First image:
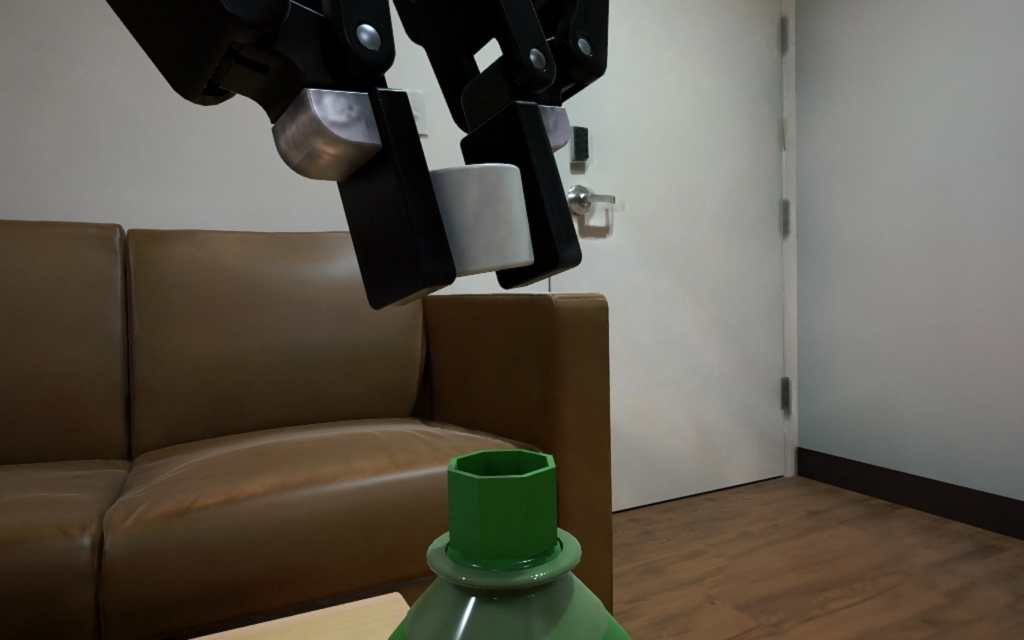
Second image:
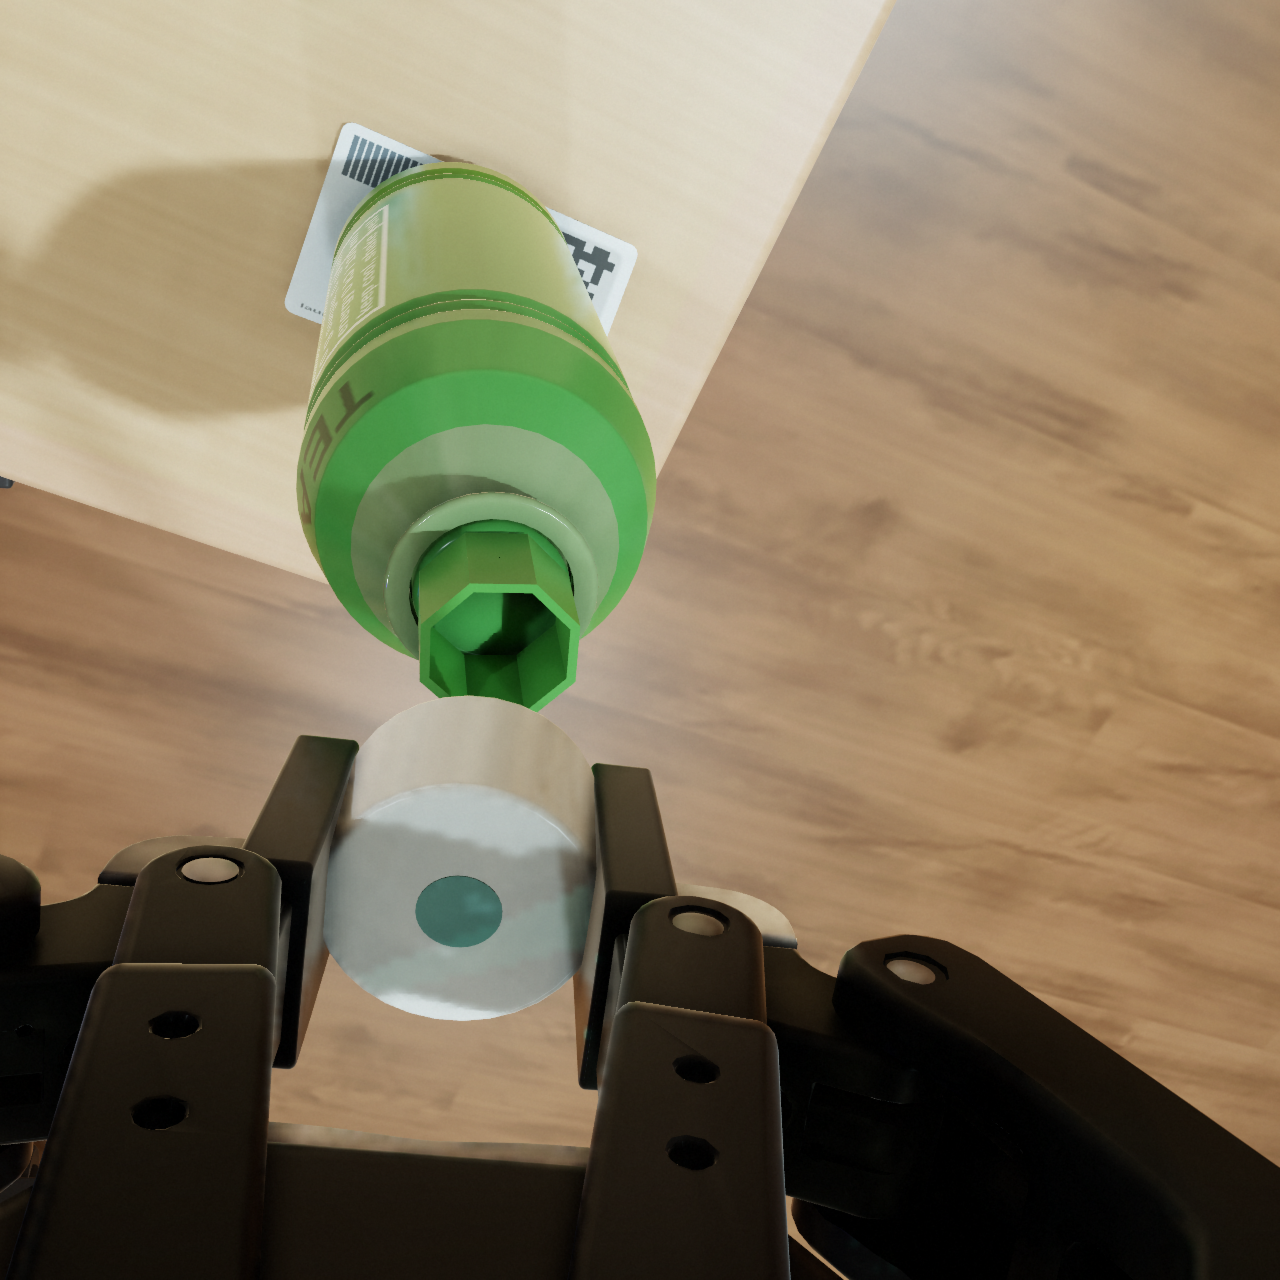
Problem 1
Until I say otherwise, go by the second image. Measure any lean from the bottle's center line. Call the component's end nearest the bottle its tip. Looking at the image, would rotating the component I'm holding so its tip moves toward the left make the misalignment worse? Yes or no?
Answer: No
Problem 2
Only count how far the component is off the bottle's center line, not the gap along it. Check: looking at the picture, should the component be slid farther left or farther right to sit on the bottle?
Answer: Farther right
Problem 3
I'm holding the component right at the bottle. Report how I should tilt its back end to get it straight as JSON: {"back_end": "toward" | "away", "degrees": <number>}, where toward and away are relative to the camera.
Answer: {"back_end": "away", "degrees": 5.4}
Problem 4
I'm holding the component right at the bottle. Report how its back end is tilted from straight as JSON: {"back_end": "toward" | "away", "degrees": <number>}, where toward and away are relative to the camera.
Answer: {"back_end": "toward", "degrees": 5.4}
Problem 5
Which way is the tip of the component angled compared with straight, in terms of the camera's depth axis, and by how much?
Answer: Away from the camera, 5.4°
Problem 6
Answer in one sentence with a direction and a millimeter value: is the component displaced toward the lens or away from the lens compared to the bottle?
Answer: It is displaced 4.0 mm toward the lens.
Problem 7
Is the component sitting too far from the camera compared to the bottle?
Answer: No
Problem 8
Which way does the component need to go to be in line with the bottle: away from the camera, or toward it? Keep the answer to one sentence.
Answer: It needs to go away from the camera.
